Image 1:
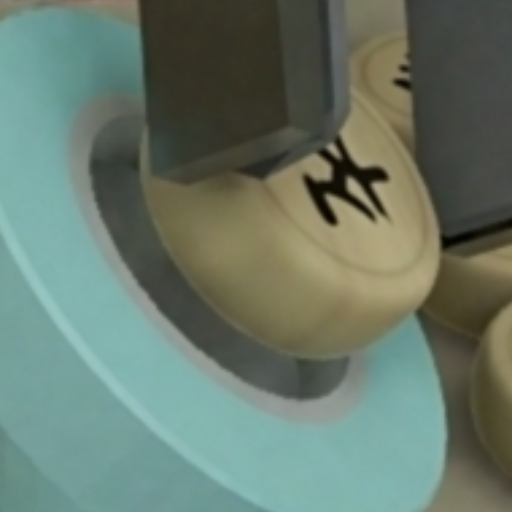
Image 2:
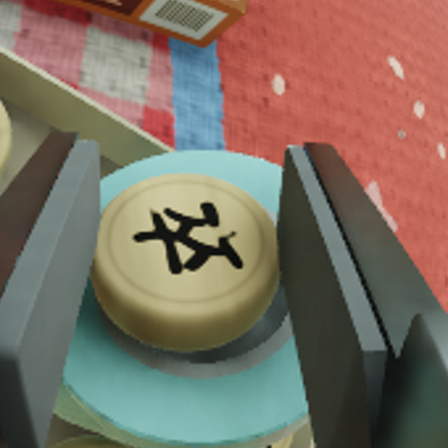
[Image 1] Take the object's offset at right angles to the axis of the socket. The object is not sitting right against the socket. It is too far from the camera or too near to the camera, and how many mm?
Too far from the camera, by 3.3 mm.

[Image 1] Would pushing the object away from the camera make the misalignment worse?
Yes

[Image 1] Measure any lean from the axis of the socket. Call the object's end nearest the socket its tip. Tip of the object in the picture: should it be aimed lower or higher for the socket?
lower

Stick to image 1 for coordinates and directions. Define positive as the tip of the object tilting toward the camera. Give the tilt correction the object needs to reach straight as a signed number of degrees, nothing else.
6.5

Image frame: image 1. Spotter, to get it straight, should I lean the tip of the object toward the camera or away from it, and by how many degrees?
Toward the camera, 6.5°
